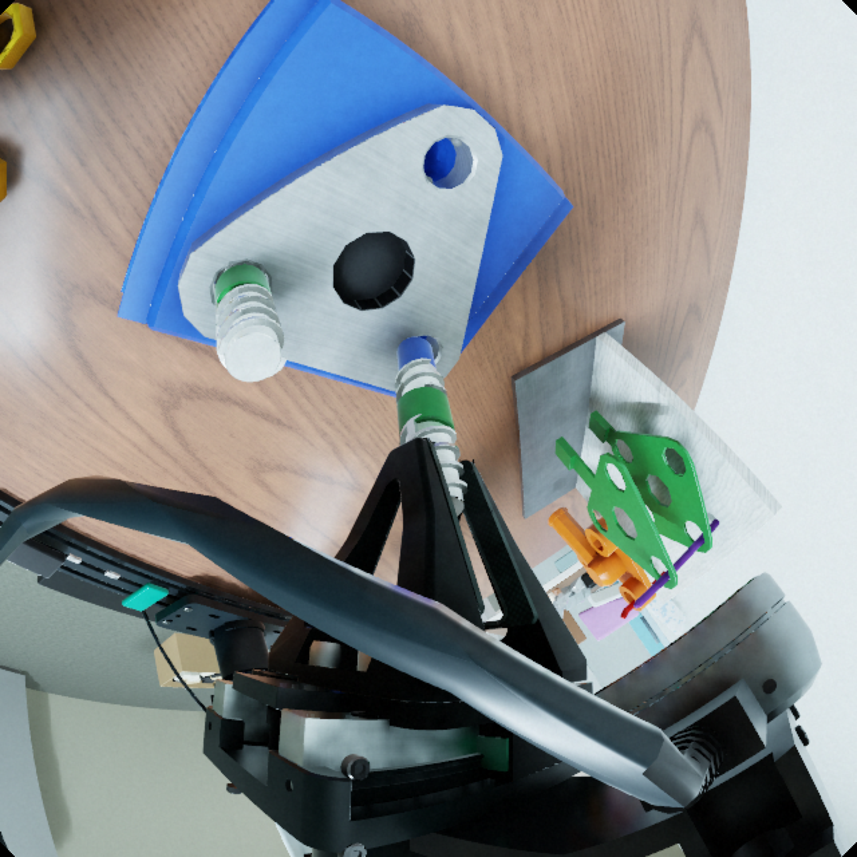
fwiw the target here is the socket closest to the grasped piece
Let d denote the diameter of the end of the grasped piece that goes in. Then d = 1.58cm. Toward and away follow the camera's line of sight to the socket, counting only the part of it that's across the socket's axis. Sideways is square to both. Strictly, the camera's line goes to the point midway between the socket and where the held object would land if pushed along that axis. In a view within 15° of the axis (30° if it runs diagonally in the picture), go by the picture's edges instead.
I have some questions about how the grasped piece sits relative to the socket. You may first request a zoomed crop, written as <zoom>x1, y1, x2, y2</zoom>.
<zoom>380, 270, 570, 460</zoom>
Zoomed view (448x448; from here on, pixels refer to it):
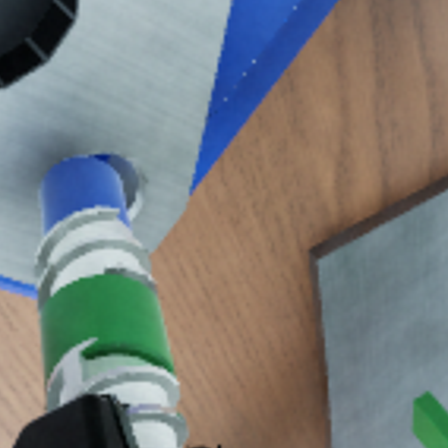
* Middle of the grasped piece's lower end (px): (79, 182)
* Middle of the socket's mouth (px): (94, 200)
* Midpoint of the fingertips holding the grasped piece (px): (127, 441)
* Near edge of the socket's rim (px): (69, 166)
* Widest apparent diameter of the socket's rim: 110 px
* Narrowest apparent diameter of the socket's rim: 79 px
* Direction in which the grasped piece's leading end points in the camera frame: [-0.11, -0.72, 0.69]
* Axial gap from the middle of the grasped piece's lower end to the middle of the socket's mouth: 4.1 mm
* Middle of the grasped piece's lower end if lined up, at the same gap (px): (103, 211)
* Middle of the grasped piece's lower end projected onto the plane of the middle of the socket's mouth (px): (70, 171)

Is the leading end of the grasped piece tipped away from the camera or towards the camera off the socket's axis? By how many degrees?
10° away

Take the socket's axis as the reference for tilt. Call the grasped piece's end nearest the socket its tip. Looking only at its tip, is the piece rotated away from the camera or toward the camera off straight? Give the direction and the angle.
Away from the camera, 10°

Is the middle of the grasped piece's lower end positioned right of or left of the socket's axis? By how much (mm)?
0.3 mm left

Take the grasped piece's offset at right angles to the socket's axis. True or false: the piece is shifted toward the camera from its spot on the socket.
True

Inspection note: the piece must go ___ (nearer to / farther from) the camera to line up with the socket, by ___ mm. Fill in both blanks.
Farther from, 10.1 mm

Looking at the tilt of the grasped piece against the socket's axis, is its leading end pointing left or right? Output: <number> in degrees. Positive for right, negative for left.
+16

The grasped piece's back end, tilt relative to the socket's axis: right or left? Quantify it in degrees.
16° left
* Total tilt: 19°
